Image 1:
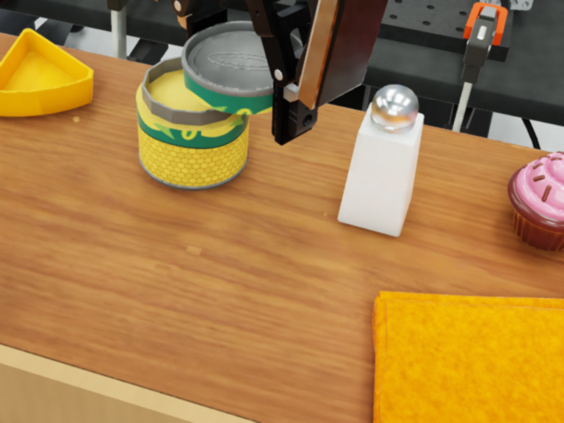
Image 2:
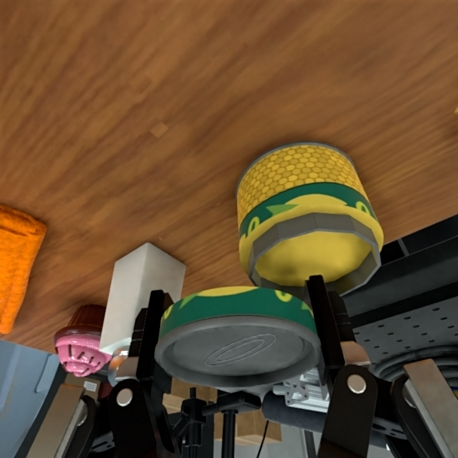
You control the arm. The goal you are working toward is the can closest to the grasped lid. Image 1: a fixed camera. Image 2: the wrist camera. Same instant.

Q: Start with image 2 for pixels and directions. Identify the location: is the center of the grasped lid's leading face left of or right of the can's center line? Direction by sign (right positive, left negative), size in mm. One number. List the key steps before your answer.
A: Leading end at x=237, y=327, can at x=313, y=271
Gap along the axis ≈ 19.5 mm
Pushed straight on, it lands at x=236, y=287
Its miss has a component of 78.7 px left
Scale that way ≈ 2.26 px/mm
Offset = 78.7 / 2.26 = 34.8 mm
=> -34.8
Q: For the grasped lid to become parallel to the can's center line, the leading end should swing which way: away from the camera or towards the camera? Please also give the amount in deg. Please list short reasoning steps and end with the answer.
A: If it were straight, the grasped lid would be seen about 66° from end-on
It's seen about 65° from end-on
Its tail end leans 66 - 65 = 1° towards the camera, so its leading end points away from the camera
=> towards, 1 degree
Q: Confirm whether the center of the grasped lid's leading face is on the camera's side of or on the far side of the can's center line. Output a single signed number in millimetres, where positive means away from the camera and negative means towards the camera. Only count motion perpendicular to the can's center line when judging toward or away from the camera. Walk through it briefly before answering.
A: Image 2: leading end at x=237, y=327, can at x=313, y=271
Image 1: leading end at x=245, y=77, can at x=193, y=82
Let g be the gap along the axis, d the offset away from image 2's camera, and s the offset to the right in image 2
s ≈ -34.7 mm
In image 2 it looks 17.0 mm out along the axis: 0.84 g + 0.53 d + 0.08 s = 17.0
In image 1 it looks 26.5 mm across the axis (right is positive): 0.78 d - 0.62 s = 26.5
Solving: g = 19.5 mm, d = 6.4 mm
=> 6.4
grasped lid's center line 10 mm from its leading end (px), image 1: x=245, y=60
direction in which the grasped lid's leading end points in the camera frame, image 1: [-0.04, 0.72, 0.69]
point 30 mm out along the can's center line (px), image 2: x=329, y=339
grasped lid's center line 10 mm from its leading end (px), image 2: x=238, y=351
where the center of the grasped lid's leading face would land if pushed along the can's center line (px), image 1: x=243, y=108
